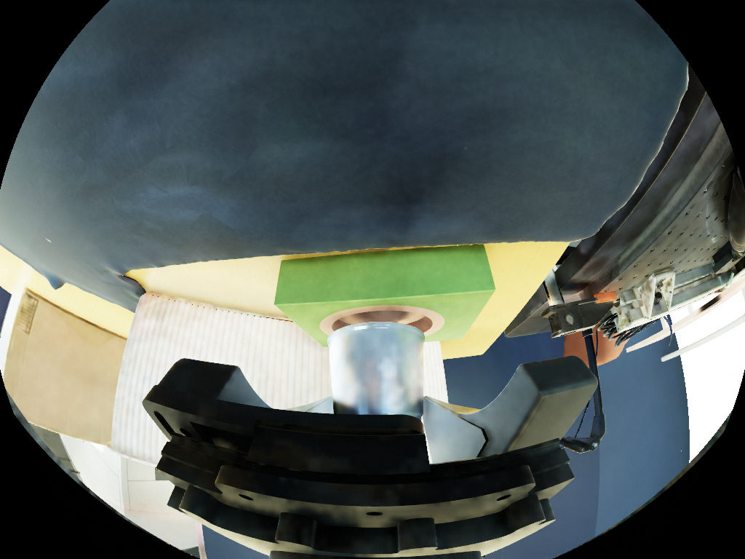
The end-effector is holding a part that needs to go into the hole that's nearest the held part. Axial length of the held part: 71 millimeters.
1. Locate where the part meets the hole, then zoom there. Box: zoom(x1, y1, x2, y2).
zoom(230, 270, 440, 480)
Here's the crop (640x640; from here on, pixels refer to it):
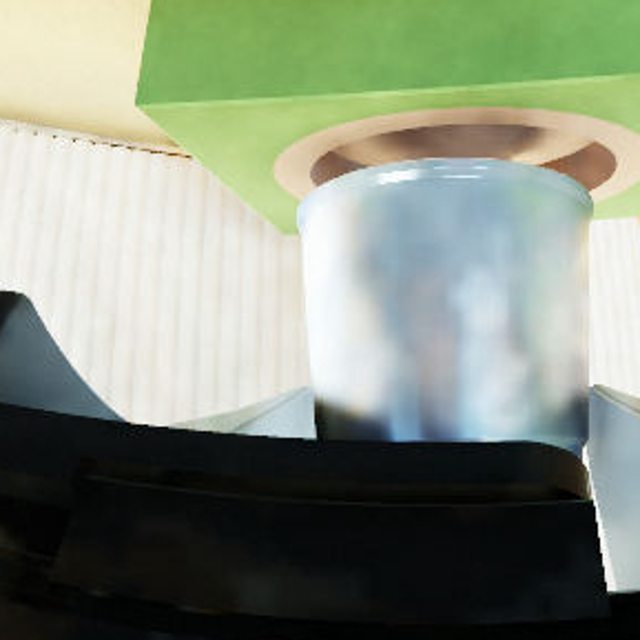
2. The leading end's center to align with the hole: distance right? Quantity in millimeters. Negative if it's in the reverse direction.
+4
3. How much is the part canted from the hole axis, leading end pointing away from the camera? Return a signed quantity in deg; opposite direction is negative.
+6
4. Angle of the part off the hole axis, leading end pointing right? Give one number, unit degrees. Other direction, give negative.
-1
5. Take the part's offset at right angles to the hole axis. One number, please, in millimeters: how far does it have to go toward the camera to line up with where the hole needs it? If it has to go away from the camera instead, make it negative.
-4 mm
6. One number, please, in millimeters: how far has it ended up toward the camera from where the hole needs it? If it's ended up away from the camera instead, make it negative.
+4 mm
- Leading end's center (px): (445, 217)
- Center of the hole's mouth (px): (463, 178)
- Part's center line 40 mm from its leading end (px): (451, 393)
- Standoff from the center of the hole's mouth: 10 mm
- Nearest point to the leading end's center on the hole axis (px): (465, 220)
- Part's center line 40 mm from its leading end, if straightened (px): (449, 395)
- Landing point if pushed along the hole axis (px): (444, 174)
